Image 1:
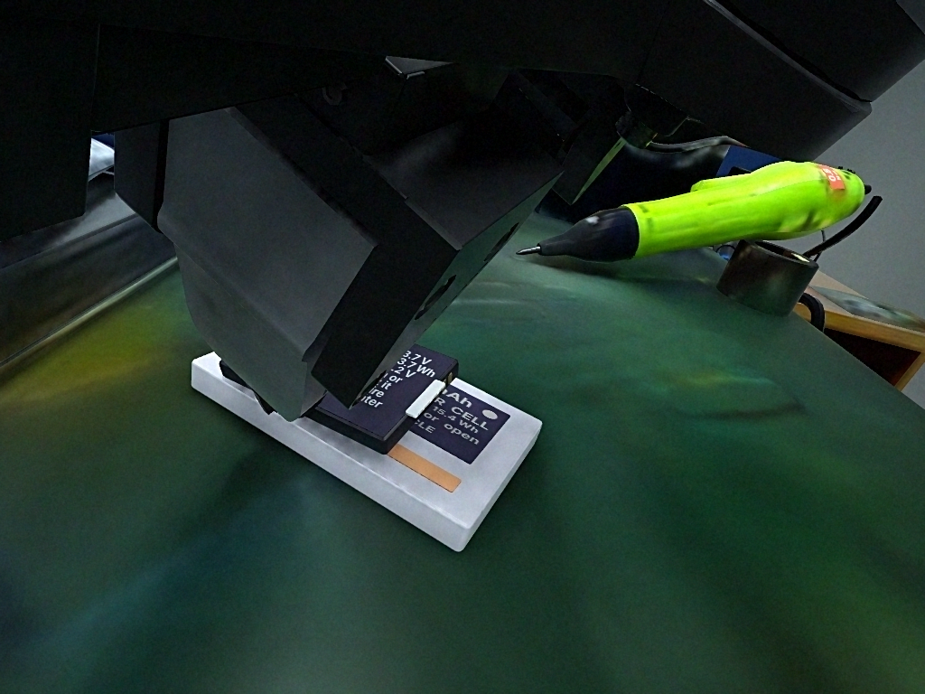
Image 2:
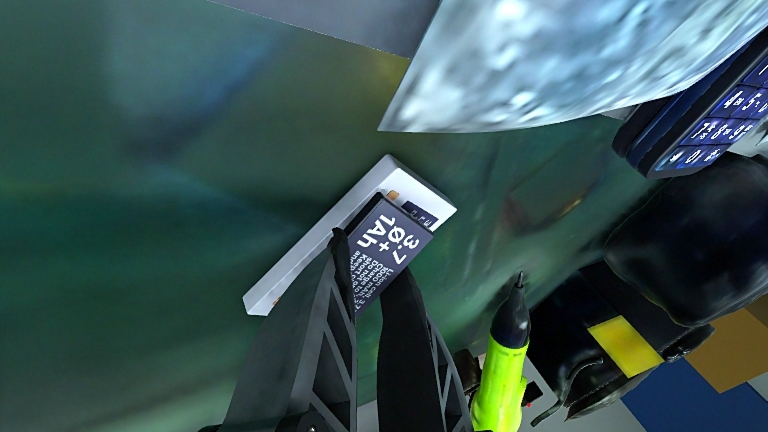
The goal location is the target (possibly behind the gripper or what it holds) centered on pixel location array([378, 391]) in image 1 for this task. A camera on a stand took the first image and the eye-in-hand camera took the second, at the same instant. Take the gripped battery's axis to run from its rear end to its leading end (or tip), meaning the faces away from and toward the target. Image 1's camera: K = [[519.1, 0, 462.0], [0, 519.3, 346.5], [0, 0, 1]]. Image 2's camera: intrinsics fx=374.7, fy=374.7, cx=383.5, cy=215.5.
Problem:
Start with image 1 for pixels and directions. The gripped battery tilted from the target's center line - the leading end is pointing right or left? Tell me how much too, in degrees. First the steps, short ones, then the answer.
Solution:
Leading end at [342, 375]
10 mm back along its center line: [337, 344]
If it were straight, that would be at [348, 342]
The difference has a component of 10.1 px left
At about 4.14 px/mm, that's 10.1 / 4.14 = 2.4 mm
Its rear end leans asin(2.4 / 10) = 14° that way, so its leading end points right
=> right, 14 degrees
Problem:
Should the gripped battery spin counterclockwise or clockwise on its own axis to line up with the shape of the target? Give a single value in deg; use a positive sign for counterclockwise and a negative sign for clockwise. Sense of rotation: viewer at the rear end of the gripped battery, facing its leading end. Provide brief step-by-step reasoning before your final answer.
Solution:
Across its leading end, its midline runs from [297, 414] to [380, 343]
Matched to the target, that would run from [298, 414] to [379, 342]
So it's rolled about 1° clockwise
=> 1
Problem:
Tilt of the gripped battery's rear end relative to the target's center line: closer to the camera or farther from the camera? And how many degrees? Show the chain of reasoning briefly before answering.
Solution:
Leading end at [342, 375]
10 mm back along its center line: [337, 344]
If it were straight, that would be at [348, 342]
The difference has a component of 3.0 px closer to the camera
At about 2.05 px/mm, that's 3.0 / 2.05 = 1.5 mm
Its rear end leans asin(1.5 / 10) = 9° that way, so its leading end points farther from the camera
=> closer, 9 degrees
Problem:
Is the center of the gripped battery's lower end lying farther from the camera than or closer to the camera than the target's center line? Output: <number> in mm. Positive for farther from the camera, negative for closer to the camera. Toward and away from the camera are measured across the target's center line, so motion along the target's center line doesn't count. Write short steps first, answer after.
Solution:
Image 1: leading end at [342, 375], target at [378, 391]
Image 2: leading end at [360, 260], target at [358, 259]
Let g be the gap along the axis, d the offset away from image 1's camera, and s the offset to the right in image 1
s ≈ -10.3 mm
In image 1 it looks 2.1 mm out along the axis: 0.82 g + 0.57 d + 0.02 s = 2.1
In image 2 it looks 0.4 mm across the axis (right is positive): 0.83 d - 0.55 s = 0.4
Solving: g = 7.2 mm, d = -6.3 mm
=> -6.3
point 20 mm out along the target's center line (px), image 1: [392, 329]
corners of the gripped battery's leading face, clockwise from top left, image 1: [221, 376], [309, 315], [460, 374], [386, 458]
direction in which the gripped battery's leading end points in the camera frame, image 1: [-0.02, 0.79, 0.61]
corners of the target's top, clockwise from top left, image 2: [245, 315], [399, 166], [459, 210], [332, 321]
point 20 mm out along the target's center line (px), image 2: [380, 299]
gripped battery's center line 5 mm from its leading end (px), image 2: [365, 268]
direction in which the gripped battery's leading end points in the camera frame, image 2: [-0.40, -0.52, 0.76]
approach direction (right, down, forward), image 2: [-0.45, -0.70, 0.55]
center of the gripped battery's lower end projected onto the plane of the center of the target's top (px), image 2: [352, 246]
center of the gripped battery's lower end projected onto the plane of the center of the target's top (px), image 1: [338, 398]
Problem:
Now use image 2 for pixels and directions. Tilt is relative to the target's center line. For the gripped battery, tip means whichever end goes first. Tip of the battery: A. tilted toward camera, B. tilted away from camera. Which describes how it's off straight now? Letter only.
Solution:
B
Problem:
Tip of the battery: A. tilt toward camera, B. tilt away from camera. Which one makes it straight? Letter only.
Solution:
A
